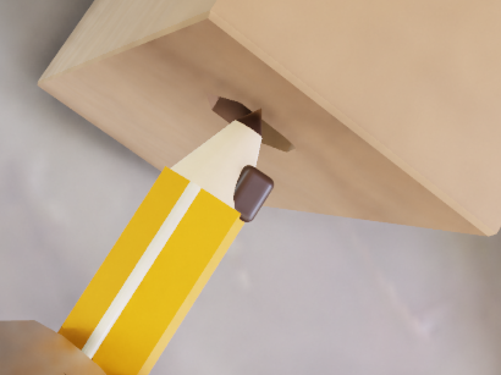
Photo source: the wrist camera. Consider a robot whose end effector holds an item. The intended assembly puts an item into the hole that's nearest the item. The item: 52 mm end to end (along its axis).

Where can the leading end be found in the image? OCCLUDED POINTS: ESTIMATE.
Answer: (261, 108)

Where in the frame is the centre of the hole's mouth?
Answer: (248, 123)

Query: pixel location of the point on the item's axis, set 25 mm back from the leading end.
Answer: (123, 323)

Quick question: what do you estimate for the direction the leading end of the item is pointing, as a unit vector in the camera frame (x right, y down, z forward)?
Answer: [0.53, -0.84, 0.09]

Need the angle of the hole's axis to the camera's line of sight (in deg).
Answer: 77°

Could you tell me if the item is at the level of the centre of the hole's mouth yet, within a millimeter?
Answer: Yes

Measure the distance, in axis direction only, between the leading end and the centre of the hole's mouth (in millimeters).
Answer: 0.0 mm

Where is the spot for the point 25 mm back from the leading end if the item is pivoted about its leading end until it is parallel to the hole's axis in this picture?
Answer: (122, 326)

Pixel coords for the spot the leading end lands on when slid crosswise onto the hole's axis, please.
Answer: (248, 123)

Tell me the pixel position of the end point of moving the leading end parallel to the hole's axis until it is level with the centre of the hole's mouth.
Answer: (261, 107)

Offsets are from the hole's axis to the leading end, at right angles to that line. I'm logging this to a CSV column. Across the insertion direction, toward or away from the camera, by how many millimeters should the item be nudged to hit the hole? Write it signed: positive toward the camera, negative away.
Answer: -8.7

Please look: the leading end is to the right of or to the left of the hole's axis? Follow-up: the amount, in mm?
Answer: Right, 0.3 mm

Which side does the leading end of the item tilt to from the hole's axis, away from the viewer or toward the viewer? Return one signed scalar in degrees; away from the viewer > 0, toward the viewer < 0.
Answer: -7

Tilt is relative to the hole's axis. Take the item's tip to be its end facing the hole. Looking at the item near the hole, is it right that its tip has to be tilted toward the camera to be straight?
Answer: No
